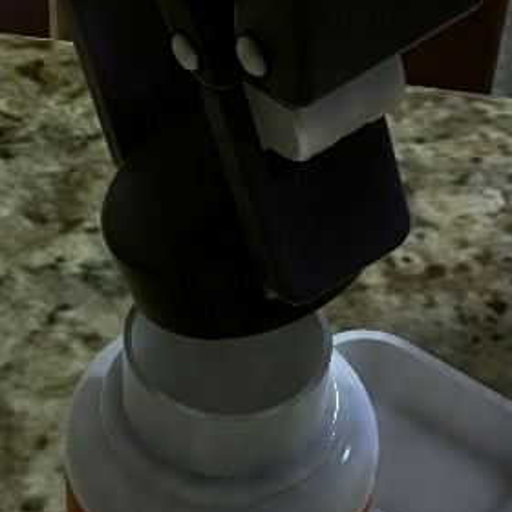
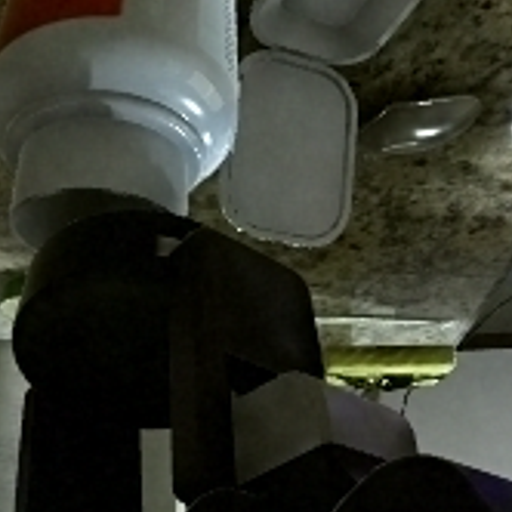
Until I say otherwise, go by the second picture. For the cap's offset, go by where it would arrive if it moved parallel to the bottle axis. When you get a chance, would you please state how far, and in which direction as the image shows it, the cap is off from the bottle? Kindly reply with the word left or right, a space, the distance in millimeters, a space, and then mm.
right 8.9 mm
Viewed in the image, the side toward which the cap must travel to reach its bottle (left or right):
Left
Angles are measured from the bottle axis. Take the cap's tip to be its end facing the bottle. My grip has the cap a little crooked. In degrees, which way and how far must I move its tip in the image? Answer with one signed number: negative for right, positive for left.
2.1°
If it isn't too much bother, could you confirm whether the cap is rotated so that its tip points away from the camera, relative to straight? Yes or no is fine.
Yes
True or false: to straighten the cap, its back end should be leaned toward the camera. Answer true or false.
false
